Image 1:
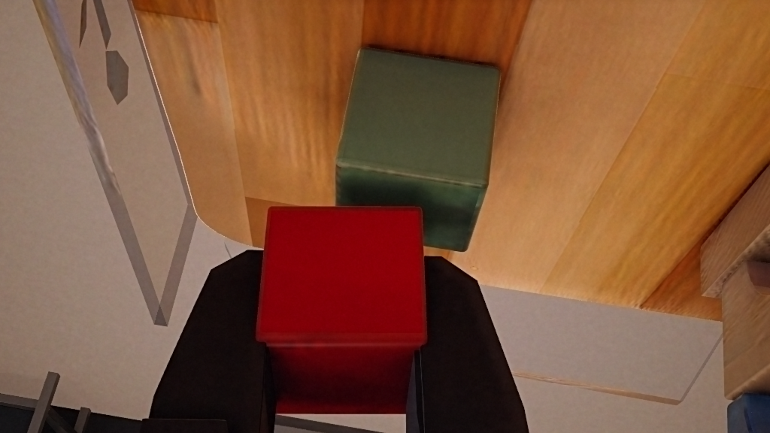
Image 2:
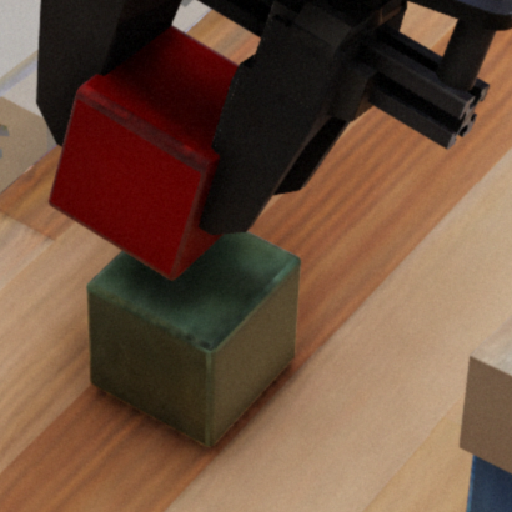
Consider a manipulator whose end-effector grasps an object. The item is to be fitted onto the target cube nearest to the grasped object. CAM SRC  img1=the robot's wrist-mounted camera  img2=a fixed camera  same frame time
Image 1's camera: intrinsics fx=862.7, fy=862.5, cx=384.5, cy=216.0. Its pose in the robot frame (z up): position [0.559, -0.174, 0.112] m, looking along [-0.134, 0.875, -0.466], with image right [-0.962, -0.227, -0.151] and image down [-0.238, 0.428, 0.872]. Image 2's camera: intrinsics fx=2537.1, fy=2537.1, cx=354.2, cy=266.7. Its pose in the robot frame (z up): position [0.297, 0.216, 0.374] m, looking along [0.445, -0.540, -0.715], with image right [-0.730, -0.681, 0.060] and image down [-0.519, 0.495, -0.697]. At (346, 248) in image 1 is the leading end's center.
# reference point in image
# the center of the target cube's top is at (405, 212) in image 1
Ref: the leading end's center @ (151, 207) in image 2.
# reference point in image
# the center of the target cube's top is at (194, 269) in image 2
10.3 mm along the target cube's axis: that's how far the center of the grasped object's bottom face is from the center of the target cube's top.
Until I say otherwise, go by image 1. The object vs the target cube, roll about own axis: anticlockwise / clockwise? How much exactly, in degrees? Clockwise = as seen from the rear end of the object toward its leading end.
Anticlockwise, 2°

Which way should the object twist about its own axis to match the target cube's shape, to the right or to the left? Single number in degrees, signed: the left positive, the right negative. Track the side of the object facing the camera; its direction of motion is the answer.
-2

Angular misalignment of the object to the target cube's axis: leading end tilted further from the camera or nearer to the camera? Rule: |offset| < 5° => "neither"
Further

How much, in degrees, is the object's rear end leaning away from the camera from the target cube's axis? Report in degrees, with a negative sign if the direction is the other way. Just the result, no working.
-9

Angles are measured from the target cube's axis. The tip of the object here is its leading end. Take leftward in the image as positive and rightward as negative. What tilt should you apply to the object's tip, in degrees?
-8°

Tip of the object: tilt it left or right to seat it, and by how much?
Right by 8°
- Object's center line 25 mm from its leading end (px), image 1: (343, 363)
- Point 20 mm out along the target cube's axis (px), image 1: (390, 302)
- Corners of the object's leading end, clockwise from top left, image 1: (267, 201), (422, 202), (414, 288), (280, 287)
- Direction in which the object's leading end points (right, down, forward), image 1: [-0.01, -0.81, 0.59]
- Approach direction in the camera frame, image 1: [0.15, -0.87, 0.47]
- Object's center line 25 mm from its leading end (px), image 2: (180, 107)
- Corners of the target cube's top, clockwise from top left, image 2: (82, 283), (177, 192), (304, 256), (213, 352)
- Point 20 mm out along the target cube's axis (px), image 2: (196, 193)
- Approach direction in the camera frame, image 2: [-0.06, 0.70, 0.71]
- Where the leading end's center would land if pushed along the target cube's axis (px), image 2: (151, 245)
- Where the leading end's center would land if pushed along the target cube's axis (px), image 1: (355, 203)
